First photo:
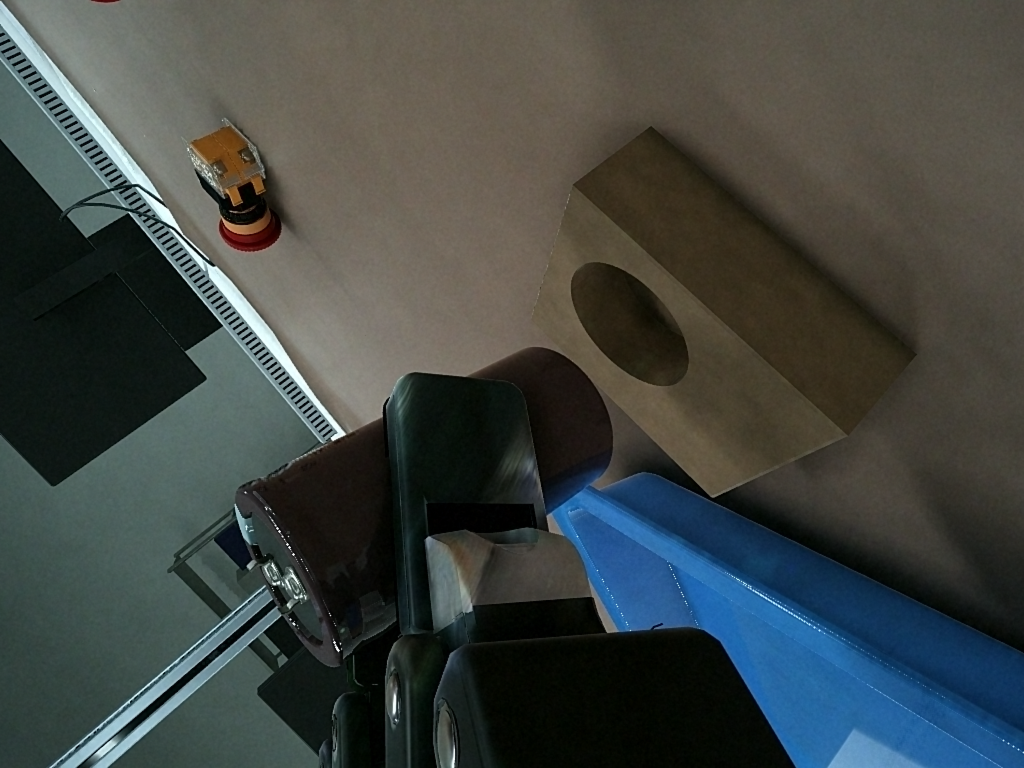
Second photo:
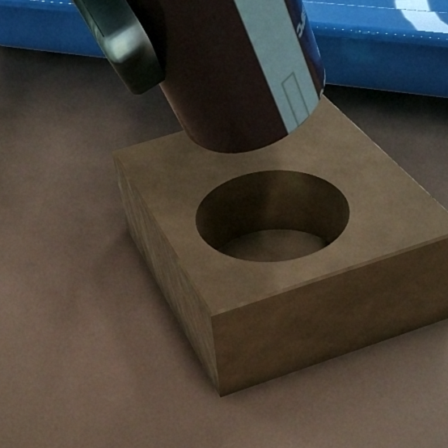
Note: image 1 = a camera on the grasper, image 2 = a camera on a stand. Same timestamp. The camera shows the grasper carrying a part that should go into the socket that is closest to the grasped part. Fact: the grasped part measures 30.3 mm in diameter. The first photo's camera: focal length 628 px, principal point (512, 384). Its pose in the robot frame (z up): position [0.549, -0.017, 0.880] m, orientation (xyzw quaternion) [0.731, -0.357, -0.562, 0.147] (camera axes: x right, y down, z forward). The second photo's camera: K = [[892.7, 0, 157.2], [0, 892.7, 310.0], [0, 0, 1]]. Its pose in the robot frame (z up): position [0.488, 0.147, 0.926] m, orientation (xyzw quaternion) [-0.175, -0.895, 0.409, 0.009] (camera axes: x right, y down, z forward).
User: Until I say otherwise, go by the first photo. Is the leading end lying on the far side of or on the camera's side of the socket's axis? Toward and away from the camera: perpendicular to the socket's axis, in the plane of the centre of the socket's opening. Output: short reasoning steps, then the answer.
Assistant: The first photo: leading end at (557, 414), socket at (626, 326)
The second photo: leading end at (252, 97), socket at (271, 213)
Let g be the gap along the axis, d the offset away from the first photo's camera, and s the offset downward in the first photo
s ≈ 4.1 mm
In the first photo it looks 22.0 mm out along the axis: 0.87 g + 0.5 d - 0.01 s = 22.0
In the second photo it looks -2.6 mm across the axis (right is positive): 0.96 d - 0.26 s = -2.6
Solving: g = 26.3 mm, d = -1.6 mm
Final answer: Camera's side
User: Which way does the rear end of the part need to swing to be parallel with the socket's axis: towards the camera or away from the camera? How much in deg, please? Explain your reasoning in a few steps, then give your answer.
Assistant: If it were straight, the part would be seen about 70° from end-on
It's seen about 52° from end-on
Its rear end leans 70 - 52 = 18° towards the camera, so its leading end points away from the camera
Final answer: Away, 18 degrees
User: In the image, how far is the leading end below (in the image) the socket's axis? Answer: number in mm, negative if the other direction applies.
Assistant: +4.1
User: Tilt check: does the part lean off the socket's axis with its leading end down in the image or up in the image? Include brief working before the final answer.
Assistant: Leading end at (557, 414)
50 mm back along its center line: (342, 543)
If it were straight, that would be at (362, 592)
The difference has a component of 48.2 px up in the image
At about 5.97 px/mm, that's 48.2 / 5.97 = 8.1 mm
Its rear end leans asin(8.1 / 50) = 9° that way, so its leading end points down in the image
Final answer: Down
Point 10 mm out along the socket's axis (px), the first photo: (595, 354)
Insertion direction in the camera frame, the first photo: [0.72, -0.62, 0.32]
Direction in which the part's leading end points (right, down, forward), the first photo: [0.72, -0.38, 0.58]
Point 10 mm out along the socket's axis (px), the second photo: (269, 174)
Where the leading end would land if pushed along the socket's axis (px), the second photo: (259, 204)
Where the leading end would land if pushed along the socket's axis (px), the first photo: (641, 338)
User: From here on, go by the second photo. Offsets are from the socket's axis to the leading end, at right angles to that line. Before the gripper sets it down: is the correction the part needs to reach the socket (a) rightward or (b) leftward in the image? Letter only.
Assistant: a
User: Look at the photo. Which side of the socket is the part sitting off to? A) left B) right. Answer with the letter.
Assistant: A
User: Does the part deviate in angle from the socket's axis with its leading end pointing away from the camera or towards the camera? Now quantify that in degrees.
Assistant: Away, 14 degrees
